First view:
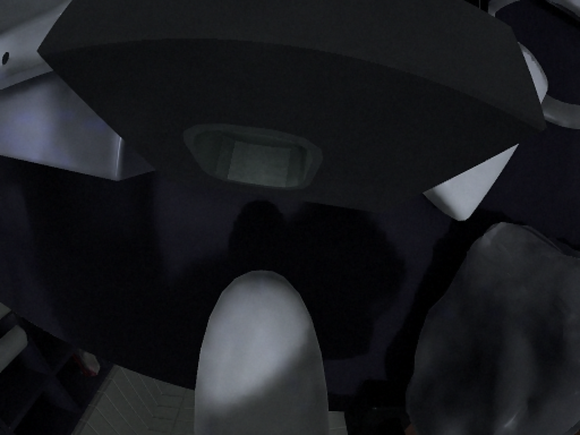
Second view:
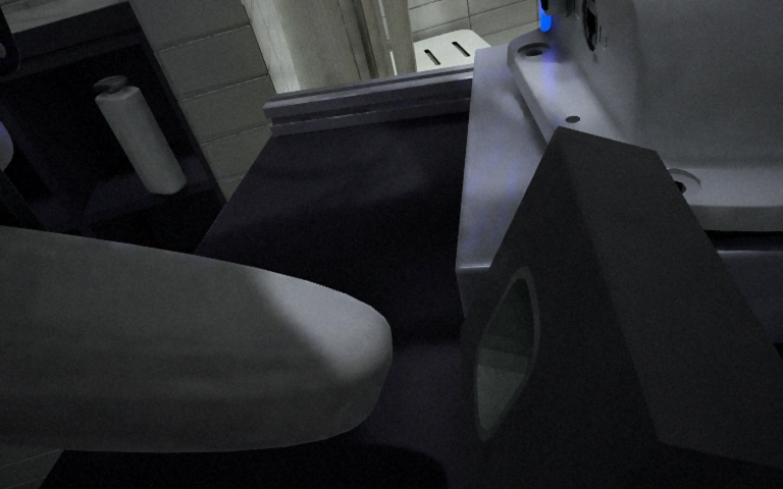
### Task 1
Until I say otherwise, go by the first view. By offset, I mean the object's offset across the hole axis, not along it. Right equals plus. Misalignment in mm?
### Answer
6.8 mm
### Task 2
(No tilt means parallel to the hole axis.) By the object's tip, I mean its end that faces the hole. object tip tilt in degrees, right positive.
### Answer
-7.2
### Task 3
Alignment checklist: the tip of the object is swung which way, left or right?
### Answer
left
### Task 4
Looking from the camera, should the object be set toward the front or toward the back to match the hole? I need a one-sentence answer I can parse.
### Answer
It should be set toward the front.
